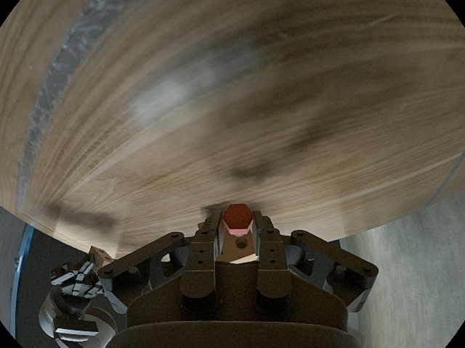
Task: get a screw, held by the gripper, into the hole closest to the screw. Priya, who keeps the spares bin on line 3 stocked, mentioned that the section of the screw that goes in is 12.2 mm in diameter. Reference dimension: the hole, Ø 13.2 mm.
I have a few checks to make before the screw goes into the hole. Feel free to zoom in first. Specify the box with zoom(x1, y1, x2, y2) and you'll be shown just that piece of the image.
zoom(200, 190, 300, 290)
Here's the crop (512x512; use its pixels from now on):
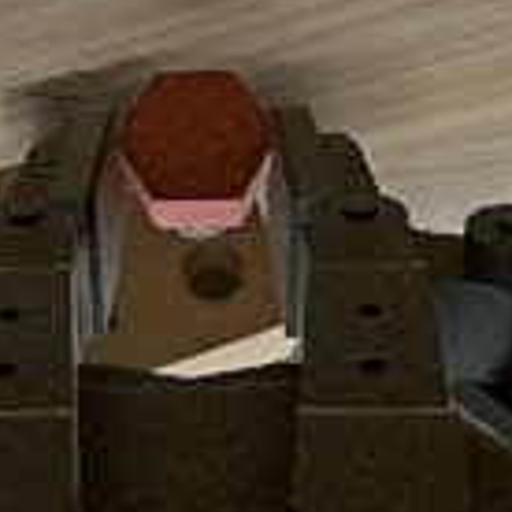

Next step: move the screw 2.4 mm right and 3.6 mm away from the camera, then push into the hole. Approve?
Not yet. That move goes the wrong way. Shift the screw 2.4 mm right and 3.6 mm towards the camera. Then guide it straight in.
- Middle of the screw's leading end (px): [200, 208]
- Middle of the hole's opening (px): [212, 271]
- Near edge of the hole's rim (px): [212, 301]
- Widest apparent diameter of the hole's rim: 63 px
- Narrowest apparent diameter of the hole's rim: 59 px
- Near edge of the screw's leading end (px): [200, 240]
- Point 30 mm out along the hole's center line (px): [213, 227]
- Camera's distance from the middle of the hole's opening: 20.7 cm
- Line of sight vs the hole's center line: 16°

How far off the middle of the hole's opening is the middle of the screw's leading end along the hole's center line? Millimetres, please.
Unclear at this size: roughly 20 to 42 mm. A closer look would settle it.
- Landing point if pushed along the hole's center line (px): [201, 255]
